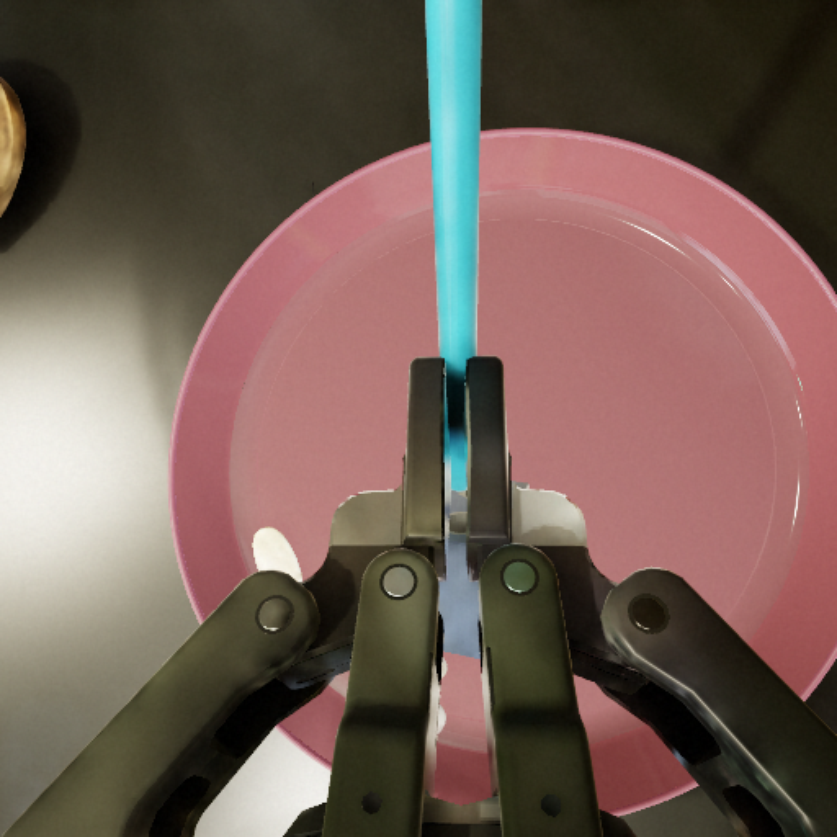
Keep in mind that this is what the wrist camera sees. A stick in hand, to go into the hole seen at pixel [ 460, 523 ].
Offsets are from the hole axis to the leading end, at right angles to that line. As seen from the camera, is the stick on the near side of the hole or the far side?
far

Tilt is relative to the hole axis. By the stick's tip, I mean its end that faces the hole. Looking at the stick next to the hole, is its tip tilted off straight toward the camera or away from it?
Its tip is tilted off away from the camera.

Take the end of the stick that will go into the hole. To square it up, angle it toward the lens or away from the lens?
Toward the lens
